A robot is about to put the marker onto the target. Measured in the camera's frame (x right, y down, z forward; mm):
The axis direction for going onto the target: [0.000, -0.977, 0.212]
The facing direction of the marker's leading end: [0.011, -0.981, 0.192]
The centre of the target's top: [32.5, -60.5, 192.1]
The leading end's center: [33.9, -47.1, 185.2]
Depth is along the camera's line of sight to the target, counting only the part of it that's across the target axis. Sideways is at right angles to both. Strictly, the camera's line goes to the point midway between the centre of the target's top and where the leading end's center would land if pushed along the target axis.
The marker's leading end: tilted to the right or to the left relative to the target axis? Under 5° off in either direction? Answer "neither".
neither

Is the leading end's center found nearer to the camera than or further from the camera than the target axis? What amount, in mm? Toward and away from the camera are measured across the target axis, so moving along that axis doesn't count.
3.6 mm nearer

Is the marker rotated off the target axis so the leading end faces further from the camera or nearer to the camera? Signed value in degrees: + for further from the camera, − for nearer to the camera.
-1
